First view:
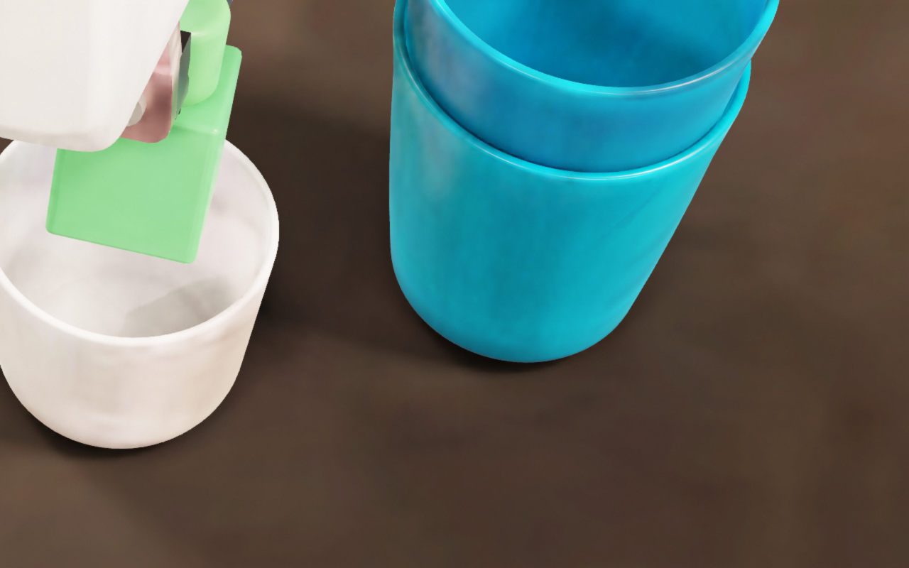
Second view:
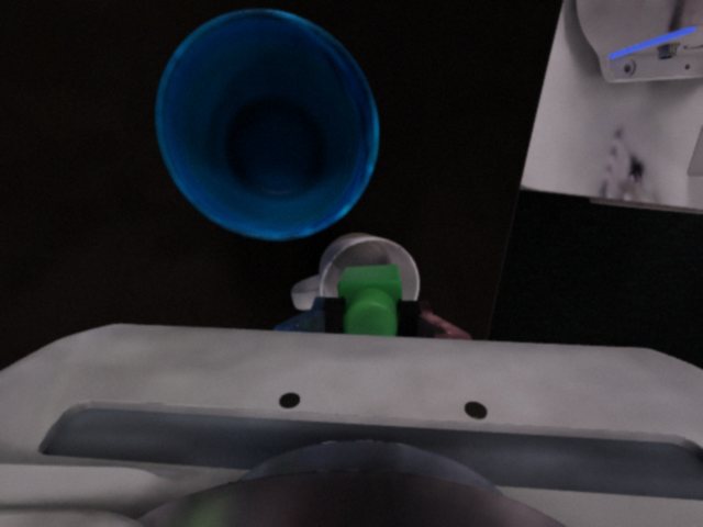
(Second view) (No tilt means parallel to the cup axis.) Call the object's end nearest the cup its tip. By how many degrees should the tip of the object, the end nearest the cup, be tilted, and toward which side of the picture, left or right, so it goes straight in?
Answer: 16° to the left

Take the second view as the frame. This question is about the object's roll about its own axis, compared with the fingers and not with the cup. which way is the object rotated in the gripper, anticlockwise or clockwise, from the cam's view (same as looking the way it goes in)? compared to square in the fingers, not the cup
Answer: anticlockwise

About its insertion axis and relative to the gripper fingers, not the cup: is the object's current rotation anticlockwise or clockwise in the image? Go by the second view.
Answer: anticlockwise
